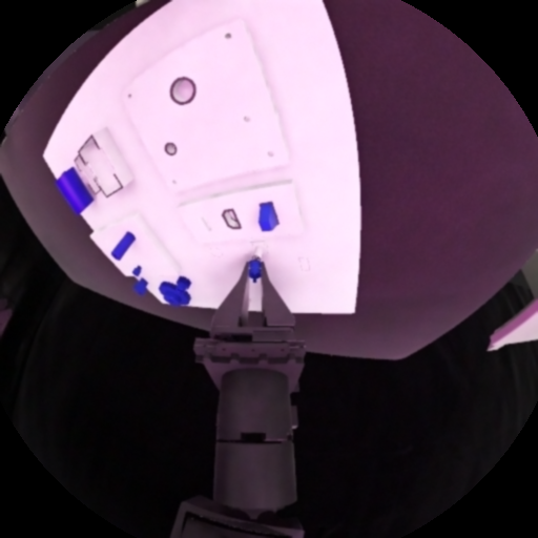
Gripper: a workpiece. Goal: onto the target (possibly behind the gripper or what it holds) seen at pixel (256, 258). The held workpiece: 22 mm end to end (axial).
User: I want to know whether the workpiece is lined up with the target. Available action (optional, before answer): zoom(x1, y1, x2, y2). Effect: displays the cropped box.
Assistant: zoom(200, 220, 310, 330)
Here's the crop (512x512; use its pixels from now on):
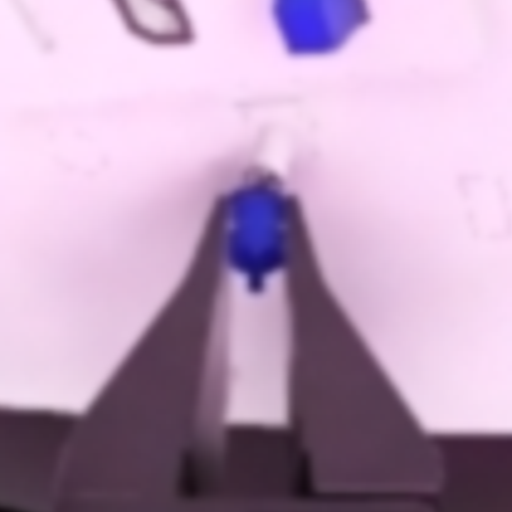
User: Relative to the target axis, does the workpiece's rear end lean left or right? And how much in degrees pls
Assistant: 13.4° right
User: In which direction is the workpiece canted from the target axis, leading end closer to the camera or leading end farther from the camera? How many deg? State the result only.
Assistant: 2.7° closer
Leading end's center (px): (257, 202)
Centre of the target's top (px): (262, 182)
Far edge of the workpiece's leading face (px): (252, 219)
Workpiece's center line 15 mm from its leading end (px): (256, 262)
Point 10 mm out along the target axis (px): (251, 217)
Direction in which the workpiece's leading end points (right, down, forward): [-0.01, -0.84, 0.54]
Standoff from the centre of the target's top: 3 mm
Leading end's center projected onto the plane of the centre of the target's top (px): (260, 194)
